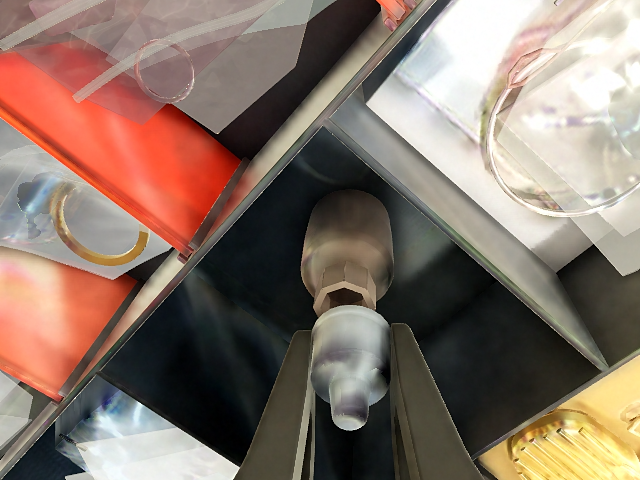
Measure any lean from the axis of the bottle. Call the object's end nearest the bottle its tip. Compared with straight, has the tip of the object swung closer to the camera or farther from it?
closer

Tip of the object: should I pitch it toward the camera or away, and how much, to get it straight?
Away, 6°

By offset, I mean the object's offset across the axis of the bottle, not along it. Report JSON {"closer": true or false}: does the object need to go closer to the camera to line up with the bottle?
{"closer": true}

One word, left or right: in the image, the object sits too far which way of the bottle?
right

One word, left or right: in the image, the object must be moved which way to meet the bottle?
left

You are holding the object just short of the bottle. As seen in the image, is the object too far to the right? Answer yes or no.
Yes
